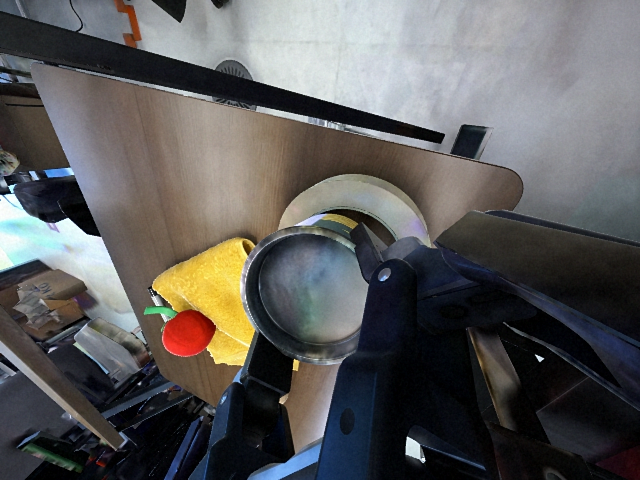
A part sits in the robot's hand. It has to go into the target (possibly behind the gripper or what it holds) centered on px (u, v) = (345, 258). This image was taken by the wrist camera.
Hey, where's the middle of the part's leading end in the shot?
[329, 259]

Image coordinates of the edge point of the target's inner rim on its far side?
[327, 292]

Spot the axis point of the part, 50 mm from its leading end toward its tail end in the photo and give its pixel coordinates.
[312, 294]

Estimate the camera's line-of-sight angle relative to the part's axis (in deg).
21 deg

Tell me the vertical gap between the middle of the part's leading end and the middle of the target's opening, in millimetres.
10.9 mm

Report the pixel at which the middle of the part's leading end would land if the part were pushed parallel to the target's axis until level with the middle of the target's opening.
[333, 251]

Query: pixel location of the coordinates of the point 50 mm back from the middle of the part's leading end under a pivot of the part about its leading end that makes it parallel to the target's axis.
[299, 311]

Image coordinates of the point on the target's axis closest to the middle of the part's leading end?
[341, 266]

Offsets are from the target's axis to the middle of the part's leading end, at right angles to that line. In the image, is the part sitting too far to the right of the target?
No

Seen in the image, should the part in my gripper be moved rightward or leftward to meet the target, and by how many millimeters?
Rightward, 9.9 mm

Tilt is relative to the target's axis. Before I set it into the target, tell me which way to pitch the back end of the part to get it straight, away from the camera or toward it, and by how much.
Away from the camera by 15°

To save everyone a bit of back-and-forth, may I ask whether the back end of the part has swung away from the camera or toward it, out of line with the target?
Toward

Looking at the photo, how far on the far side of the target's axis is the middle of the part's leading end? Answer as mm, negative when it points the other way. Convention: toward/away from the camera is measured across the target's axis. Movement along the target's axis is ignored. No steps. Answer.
-0.9
